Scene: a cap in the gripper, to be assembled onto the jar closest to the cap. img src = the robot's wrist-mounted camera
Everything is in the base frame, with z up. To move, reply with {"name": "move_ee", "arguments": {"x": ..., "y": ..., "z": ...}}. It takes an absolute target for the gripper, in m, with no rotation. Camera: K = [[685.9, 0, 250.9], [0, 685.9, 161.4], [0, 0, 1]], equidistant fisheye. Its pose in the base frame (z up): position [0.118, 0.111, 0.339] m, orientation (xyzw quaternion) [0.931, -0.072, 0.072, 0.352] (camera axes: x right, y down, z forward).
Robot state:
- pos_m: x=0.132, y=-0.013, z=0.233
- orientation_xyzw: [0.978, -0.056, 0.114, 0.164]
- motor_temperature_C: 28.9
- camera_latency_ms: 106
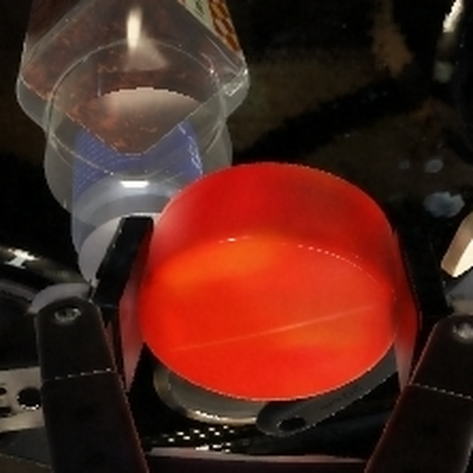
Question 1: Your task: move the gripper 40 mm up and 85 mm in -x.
{"name": "move_ee", "arguments": {"x": 0.047, "y": -0.013, "z": 0.273}}
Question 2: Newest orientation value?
[0.978, -0.056, 0.114, 0.164]
